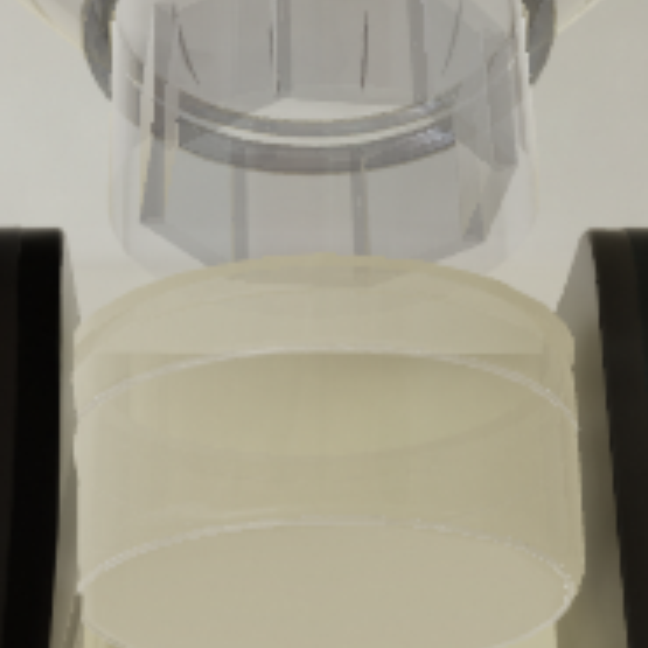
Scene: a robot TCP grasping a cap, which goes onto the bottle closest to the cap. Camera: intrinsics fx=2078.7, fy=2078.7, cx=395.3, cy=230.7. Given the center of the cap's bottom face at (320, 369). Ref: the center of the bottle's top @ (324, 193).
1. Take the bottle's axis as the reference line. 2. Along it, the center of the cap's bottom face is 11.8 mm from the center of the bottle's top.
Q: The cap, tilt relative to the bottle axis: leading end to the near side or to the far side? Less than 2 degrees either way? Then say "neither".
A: near side
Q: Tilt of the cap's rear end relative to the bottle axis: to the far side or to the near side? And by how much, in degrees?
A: far side, 4 degrees
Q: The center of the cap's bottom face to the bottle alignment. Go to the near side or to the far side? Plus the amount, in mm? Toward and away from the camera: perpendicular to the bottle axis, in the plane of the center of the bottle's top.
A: far side, 0.7 mm
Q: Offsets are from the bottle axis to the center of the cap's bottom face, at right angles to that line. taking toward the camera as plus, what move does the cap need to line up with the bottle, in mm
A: -0.7 mm
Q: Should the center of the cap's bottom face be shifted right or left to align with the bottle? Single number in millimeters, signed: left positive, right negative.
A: -0.5
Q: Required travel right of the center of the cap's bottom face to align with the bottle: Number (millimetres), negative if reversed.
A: 0.5
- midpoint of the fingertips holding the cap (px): (319, 289)
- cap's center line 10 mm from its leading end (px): (324, 546)
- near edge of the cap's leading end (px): (316, 252)
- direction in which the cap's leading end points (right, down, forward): [-0.03, -0.88, 0.47]
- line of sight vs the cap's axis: 66 degrees
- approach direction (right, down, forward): [-0.05, -0.85, 0.53]
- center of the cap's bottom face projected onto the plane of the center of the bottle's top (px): (315, 187)
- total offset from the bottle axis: 0.9 mm
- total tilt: 4 degrees
